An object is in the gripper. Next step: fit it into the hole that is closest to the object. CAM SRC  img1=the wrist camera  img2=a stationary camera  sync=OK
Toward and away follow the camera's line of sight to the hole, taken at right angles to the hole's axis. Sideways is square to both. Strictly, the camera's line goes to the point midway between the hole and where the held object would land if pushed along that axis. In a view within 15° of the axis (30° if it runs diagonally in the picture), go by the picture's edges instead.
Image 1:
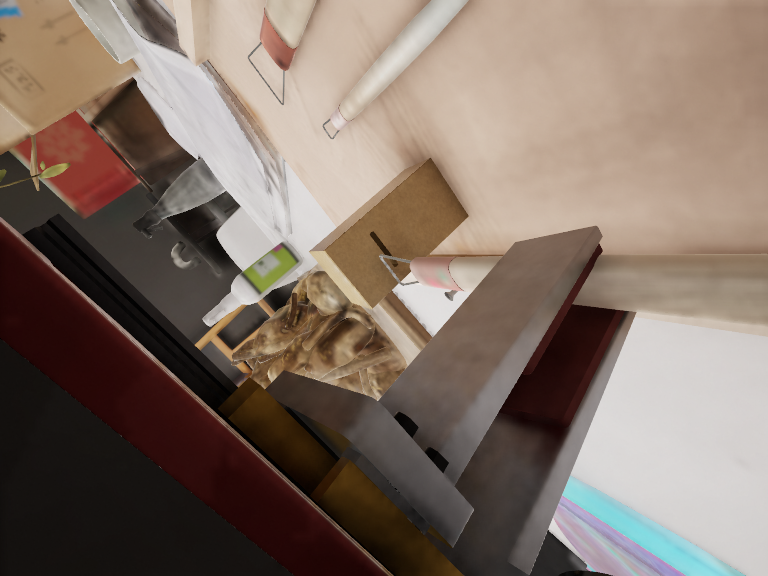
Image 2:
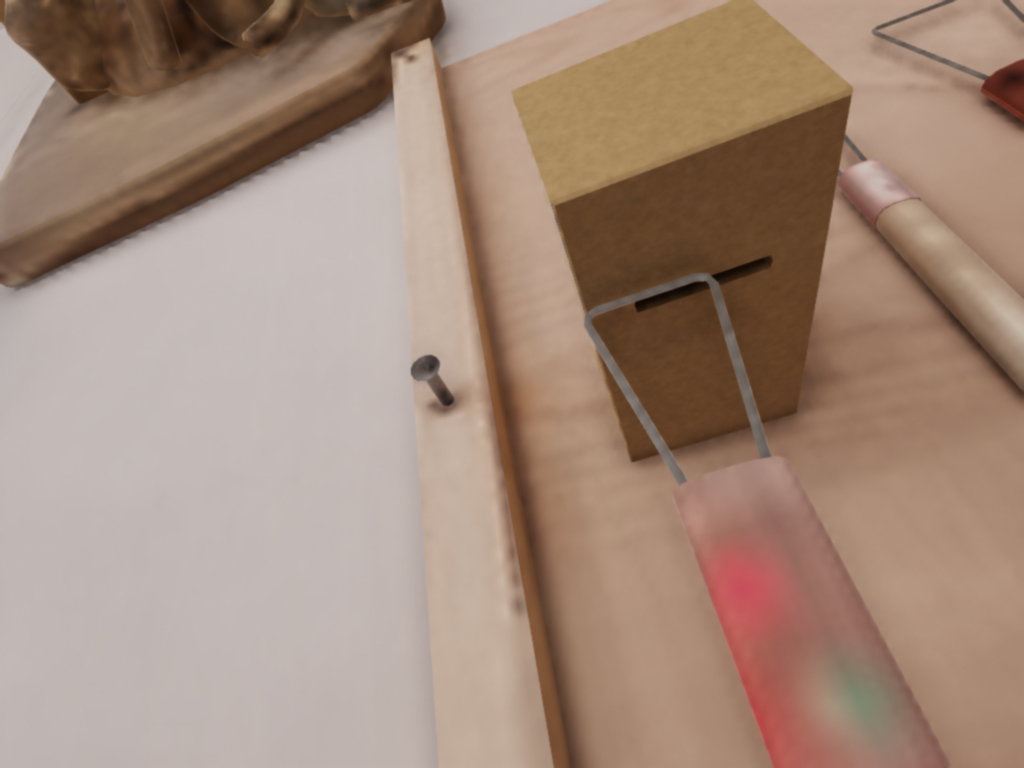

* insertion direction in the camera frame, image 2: [-0.17, -0.78, 0.61]
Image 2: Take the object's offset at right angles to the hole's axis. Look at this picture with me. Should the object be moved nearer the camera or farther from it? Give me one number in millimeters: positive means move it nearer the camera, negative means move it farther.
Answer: -7.4 mm
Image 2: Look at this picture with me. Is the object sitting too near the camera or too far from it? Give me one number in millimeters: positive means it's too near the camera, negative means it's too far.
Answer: +7.4 mm
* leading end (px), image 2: [643, 291]
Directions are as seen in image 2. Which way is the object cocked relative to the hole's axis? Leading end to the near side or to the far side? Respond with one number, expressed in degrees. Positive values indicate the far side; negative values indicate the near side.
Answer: -0.7
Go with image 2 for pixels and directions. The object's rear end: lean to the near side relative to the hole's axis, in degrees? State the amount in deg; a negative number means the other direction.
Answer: -0.7
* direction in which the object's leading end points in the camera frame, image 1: [-0.41, -0.07, 0.91]
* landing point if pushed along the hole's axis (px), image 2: [640, 283]
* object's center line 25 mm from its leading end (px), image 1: [411, 271]
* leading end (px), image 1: [389, 270]
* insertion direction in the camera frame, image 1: [-0.40, -0.07, 0.91]
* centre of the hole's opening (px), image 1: [384, 249]
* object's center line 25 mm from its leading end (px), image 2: [699, 416]
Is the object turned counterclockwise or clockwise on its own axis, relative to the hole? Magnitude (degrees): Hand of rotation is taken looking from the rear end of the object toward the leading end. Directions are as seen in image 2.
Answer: 0.4 degrees clockwise
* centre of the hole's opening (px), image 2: [702, 284]
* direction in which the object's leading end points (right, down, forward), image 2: [-0.17, -0.78, 0.60]
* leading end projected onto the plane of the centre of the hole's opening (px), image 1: [388, 270]
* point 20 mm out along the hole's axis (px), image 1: [400, 248]
